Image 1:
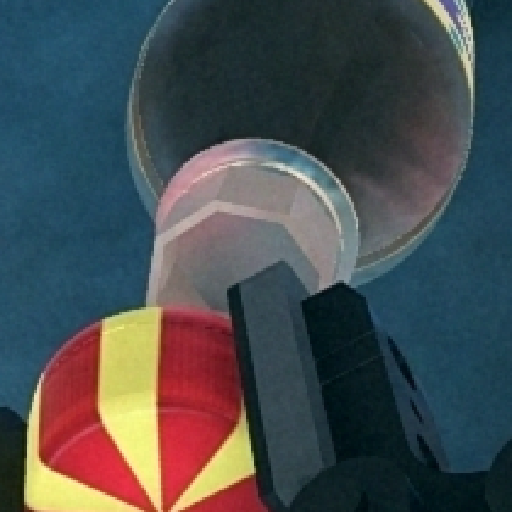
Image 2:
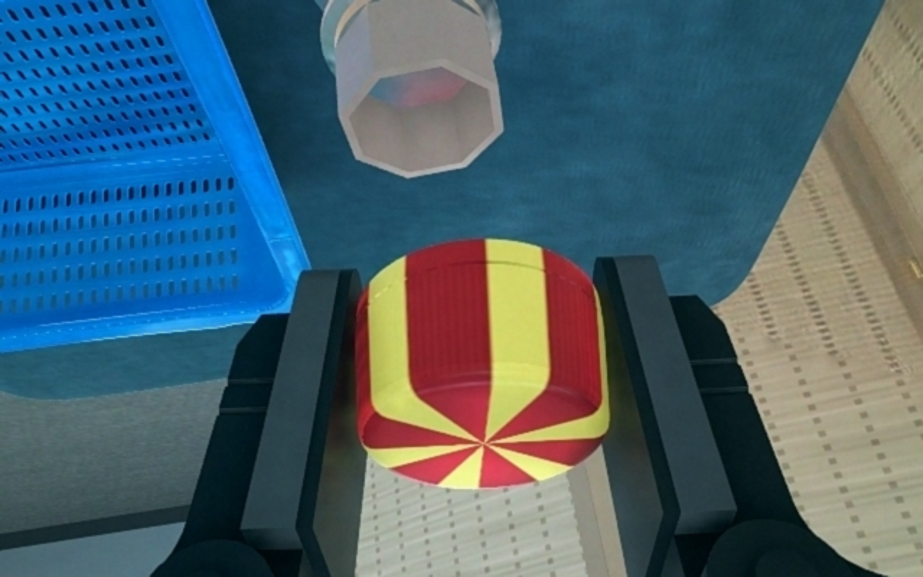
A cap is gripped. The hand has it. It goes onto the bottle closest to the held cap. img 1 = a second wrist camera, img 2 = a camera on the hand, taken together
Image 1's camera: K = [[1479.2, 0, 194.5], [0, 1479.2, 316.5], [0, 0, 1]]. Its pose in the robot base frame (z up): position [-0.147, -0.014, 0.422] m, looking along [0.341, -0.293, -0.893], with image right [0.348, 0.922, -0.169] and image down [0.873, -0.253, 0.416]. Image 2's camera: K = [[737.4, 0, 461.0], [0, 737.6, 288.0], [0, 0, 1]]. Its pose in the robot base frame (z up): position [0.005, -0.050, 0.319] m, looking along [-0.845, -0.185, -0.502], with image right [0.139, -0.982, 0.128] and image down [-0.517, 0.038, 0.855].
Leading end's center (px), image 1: [168, 425]
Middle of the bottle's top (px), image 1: [237, 290]
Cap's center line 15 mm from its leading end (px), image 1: [163, 502]
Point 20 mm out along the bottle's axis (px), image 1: [214, 354]
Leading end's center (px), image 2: [478, 318]
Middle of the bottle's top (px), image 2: [423, 123]
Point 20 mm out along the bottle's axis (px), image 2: [438, 228]
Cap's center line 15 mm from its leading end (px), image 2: [483, 420]
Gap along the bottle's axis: 35.1 mm
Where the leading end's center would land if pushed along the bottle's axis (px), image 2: [446, 119]
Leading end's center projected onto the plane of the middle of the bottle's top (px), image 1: [215, 302]
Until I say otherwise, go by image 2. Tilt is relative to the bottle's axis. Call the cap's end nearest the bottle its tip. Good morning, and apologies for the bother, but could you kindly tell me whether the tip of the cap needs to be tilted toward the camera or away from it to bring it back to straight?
Toward
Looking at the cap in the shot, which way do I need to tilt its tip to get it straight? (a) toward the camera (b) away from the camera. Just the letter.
a
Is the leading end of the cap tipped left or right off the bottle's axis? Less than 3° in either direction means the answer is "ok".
Right
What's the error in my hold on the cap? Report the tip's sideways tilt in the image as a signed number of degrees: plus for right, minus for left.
5.3°
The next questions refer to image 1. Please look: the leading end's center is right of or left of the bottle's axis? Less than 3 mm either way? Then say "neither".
neither
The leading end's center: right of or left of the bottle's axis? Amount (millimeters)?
Left, 2.2 mm
